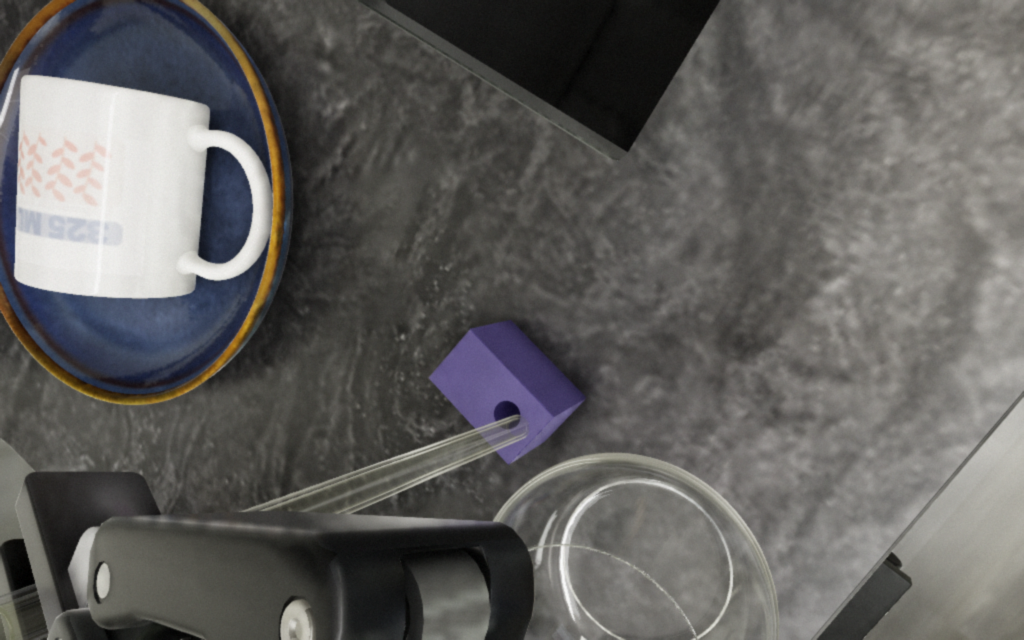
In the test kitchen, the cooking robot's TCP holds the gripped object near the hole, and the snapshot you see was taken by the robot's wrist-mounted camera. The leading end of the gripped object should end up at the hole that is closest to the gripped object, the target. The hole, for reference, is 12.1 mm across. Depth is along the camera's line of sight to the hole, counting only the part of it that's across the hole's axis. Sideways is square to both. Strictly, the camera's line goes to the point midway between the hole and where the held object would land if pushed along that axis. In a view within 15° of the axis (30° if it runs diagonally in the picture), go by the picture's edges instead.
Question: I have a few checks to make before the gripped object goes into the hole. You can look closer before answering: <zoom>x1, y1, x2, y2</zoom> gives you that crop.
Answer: <zoom>480, 370, 580, 470</zoom>
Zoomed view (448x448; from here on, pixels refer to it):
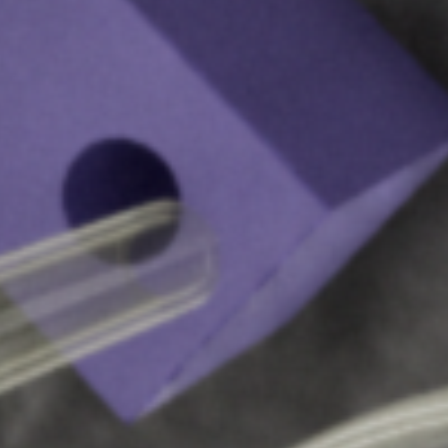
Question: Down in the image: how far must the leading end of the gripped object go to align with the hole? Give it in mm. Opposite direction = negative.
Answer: -6.4
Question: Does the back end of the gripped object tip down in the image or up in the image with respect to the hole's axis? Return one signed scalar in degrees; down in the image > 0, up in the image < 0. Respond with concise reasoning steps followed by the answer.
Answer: Leading end at (169, 256)
20 mm back along its center line: (75, 293)
If it were straight, that would be at (79, 306)
The difference has a component of 13.4 px up in the image
At about 11.94 px/mm, that's 13.4 / 11.94 = 1.1 mm
Its back end leans asin(1.1 / 20) = 3° that way, so its leading end points down in the image
So: -3
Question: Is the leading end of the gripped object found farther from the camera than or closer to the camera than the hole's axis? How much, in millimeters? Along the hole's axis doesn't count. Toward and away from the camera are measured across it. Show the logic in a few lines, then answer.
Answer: Leading end at (169, 256), hole at (121, 202)
Gap along the axis ≈ 8.7 mm
Pushed straight in, it lands at (205, 236)
Its miss has a component of 59.2 px closer to the camera
Scale that way ≈ 9.78 px/mm
Offset = 59.2 / 9.78 = 6.1 mm
So: closer, 6.1 mm
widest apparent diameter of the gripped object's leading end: 115 px
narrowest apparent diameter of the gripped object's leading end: 102 px
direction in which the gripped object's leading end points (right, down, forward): [0.40, -0.03, 0.92]
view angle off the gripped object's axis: 25°
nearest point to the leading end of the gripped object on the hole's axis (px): (83, 221)
